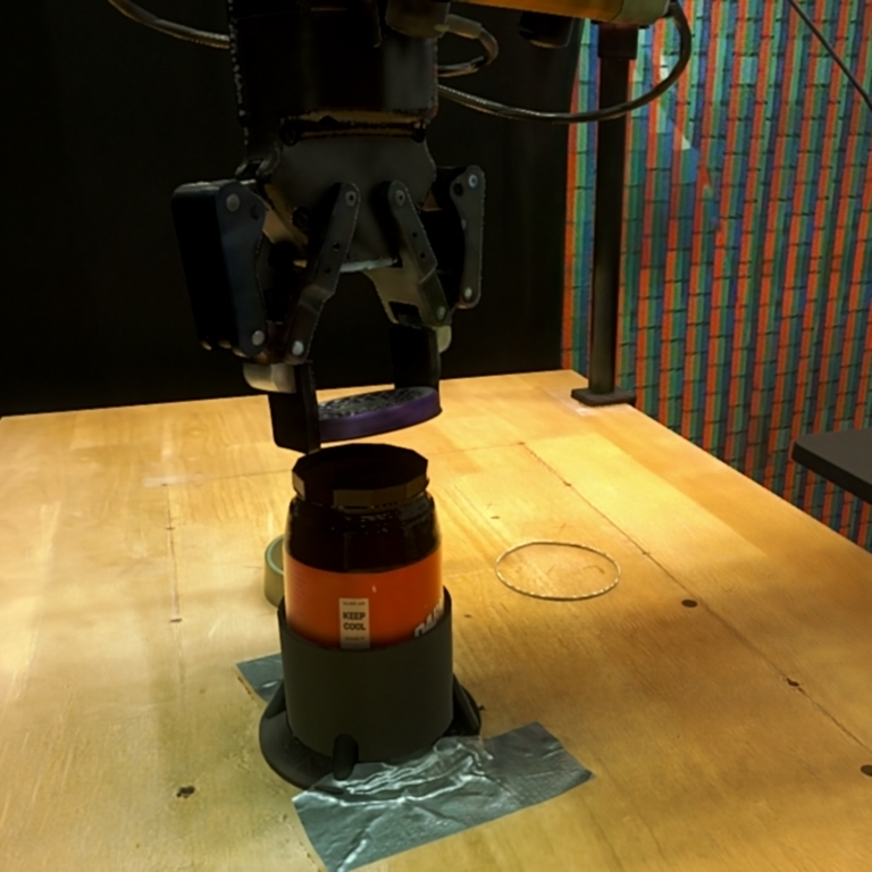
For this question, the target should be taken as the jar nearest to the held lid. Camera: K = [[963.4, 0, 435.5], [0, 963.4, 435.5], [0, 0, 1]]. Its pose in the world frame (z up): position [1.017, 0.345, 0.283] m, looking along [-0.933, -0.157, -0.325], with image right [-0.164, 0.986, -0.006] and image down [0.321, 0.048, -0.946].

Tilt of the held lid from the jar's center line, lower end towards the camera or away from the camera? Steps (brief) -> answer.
Lower end at [364, 424]
10 mm back along its center line: [359, 401]
If it were straight, that would be at [363, 401]
The difference has a component of 1.1 px away from the camera
At about 0.7 px/mm, that's 1.1 / 0.7 = 1.6 mm
Its upper end leans asin(1.6 / 10) = 9° that way, so its lower end points towards the camera
Answer: towards

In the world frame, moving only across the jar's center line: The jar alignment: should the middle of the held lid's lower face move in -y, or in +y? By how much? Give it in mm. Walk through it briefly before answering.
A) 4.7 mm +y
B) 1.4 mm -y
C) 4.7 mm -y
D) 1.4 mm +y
Move right ≈ -2.0 mm, along [-0.24, 0.97, 0.00]
Move away from the camera ≈ 11.6 mm, along [-0.97, -0.24, 0.00]
y: -2.0 × 0.97 + 11.6 × -0.24 = -4.7 mm
Answer: C

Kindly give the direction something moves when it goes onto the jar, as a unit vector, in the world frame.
[0.00, 0.00, -1.00]

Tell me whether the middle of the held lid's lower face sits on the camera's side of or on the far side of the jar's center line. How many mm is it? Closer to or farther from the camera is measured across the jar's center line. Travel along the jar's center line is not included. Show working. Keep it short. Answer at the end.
Lower end at [364, 424], jar at [360, 464]
Gap along the axis ≈ 22.1 mm
Pushed straight on, it lands at [365, 474]
Its miss has a component of 9.6 px towards the camera
Scale that way ≈ 0.83 px/mm
Offset = 9.6 / 0.83 = 11.6 mm
Answer: camera's side, 11.6 mm

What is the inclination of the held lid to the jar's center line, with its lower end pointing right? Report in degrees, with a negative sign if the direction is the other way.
9

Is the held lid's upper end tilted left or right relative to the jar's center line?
left

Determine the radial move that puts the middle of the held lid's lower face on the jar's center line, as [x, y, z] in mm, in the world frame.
[-10.8, -4.7, 0.0]

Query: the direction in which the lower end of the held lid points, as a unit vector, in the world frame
[0.12, 0.18, -0.98]
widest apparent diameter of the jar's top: 137 px
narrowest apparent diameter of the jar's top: 48 px
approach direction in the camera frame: [0.01, 0.95, 0.32]
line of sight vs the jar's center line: 69°
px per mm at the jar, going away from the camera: 0.8
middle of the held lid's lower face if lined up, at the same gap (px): [359, 416]
